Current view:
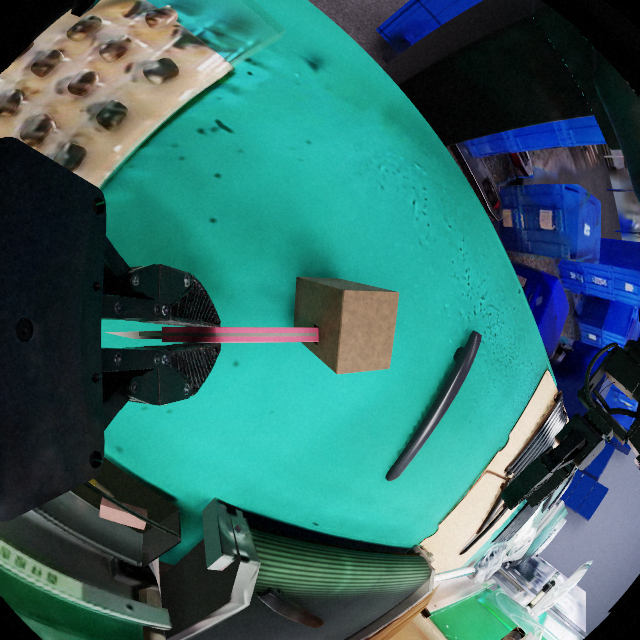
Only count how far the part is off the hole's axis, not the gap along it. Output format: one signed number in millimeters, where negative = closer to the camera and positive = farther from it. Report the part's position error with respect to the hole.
-5.3

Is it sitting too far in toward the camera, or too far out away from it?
Too far in toward the camera
